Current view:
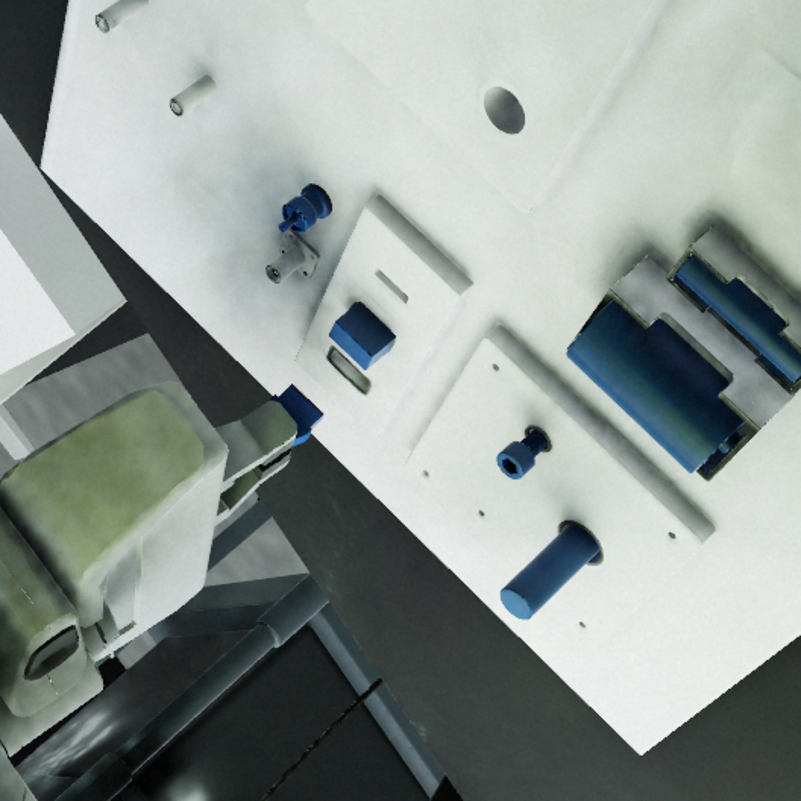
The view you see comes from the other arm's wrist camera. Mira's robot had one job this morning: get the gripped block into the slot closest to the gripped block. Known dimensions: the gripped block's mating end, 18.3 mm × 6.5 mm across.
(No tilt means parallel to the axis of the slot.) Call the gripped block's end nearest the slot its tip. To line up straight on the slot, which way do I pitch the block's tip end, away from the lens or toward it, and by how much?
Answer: Away from the lens, 11.2°
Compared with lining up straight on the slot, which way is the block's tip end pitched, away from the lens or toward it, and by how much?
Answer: Toward the lens, 11.2°
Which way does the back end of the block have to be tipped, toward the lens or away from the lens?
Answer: Toward the lens
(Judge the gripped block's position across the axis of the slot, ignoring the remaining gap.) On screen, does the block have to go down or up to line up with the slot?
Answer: Down
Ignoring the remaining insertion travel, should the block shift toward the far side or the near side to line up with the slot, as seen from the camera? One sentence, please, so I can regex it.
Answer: It should shift toward the near side.
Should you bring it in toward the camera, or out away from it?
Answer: In toward the camera
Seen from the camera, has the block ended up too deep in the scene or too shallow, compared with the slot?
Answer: Too deep
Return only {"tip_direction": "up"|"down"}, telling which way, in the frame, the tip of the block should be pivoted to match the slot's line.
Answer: {"tip_direction": "down"}
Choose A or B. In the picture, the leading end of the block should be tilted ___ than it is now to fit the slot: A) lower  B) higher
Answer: A
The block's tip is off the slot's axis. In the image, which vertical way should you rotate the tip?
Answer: Down
